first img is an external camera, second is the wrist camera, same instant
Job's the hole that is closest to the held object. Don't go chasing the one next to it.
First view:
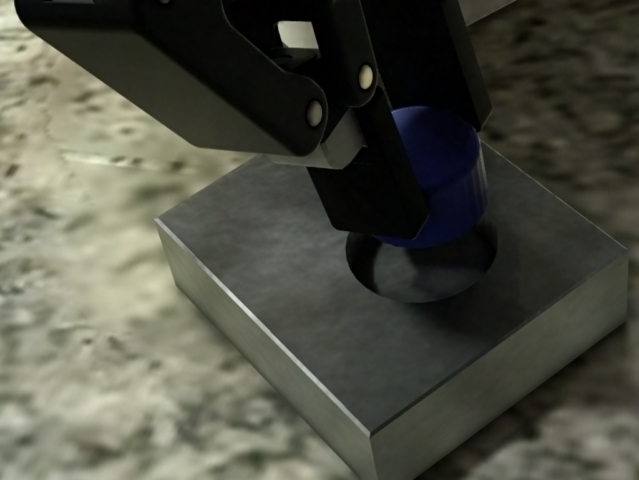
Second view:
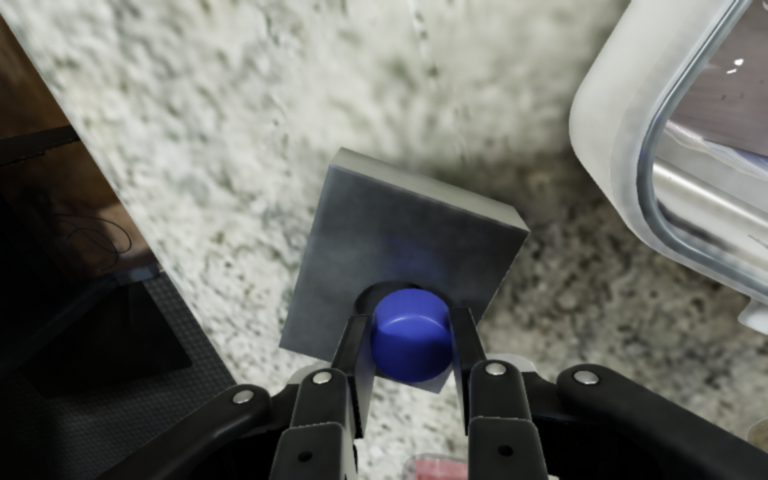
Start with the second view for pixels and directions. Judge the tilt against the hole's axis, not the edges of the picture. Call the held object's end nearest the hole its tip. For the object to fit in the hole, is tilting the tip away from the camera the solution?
No
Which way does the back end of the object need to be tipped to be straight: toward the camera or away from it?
The back end needs to be tipped away from the camera.
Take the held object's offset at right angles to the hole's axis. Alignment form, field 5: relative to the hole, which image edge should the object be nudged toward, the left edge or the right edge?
Left edge
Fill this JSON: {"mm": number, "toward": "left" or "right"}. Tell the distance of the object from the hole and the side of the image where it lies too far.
{"mm": 6.6, "toward": "right"}
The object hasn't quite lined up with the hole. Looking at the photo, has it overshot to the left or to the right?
It has overshot to the right.
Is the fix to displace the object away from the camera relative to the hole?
Yes
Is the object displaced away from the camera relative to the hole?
No
